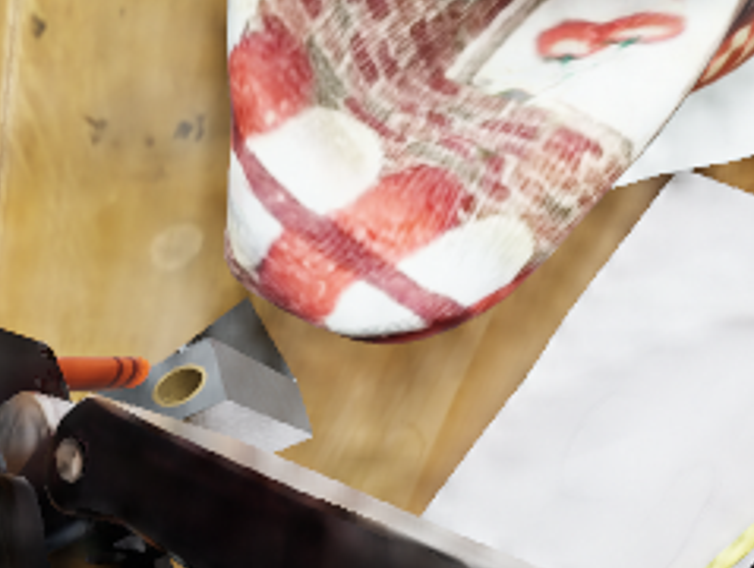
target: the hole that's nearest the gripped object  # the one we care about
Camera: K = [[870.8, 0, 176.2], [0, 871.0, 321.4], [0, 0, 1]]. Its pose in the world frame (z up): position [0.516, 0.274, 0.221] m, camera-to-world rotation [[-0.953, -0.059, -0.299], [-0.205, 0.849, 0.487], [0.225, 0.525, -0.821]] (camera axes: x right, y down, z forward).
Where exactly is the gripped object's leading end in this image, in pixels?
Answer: (132, 373)

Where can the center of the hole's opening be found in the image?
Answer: (179, 385)

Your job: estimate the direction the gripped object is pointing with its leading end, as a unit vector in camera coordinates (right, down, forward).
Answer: [0.55, 0.04, 0.83]

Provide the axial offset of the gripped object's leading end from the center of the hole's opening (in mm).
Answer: 12 mm

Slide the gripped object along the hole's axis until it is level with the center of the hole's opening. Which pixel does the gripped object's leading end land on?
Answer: (160, 384)

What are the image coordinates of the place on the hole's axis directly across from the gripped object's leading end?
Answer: (151, 374)

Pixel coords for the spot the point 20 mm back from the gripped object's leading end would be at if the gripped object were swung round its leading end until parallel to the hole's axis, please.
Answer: (76, 351)

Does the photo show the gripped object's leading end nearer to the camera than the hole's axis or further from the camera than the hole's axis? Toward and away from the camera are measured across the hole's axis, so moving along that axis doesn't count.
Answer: further

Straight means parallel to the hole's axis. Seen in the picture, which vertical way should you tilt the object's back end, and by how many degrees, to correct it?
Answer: Up, 13°

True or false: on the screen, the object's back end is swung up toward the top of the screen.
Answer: False

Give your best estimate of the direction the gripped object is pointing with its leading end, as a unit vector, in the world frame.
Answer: [-0.78, 0.32, -0.54]

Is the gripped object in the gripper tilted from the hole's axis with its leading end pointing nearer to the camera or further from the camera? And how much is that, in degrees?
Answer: further, 4°

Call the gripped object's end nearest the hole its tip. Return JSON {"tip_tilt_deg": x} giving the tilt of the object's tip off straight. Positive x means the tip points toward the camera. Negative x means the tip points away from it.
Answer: {"tip_tilt_deg": -4}

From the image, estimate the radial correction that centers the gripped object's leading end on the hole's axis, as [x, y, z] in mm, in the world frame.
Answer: [-3.4, -2.4, 3.6]
